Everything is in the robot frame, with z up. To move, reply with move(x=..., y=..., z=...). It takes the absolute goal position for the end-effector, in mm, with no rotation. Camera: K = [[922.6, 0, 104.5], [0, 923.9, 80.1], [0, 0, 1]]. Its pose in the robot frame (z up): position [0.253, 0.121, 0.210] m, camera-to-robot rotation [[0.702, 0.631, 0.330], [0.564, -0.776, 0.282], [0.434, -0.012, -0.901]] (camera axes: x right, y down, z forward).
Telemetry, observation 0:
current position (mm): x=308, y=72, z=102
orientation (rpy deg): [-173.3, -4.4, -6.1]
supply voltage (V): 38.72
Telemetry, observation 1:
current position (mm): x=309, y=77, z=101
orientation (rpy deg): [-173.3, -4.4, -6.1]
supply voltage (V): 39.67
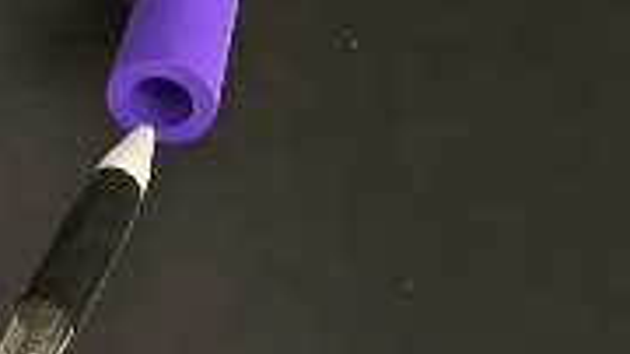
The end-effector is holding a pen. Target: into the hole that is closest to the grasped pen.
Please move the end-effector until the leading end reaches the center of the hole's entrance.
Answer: move(x=309, y=84, z=99)
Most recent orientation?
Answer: [-173.3, -4.4, -6.1]
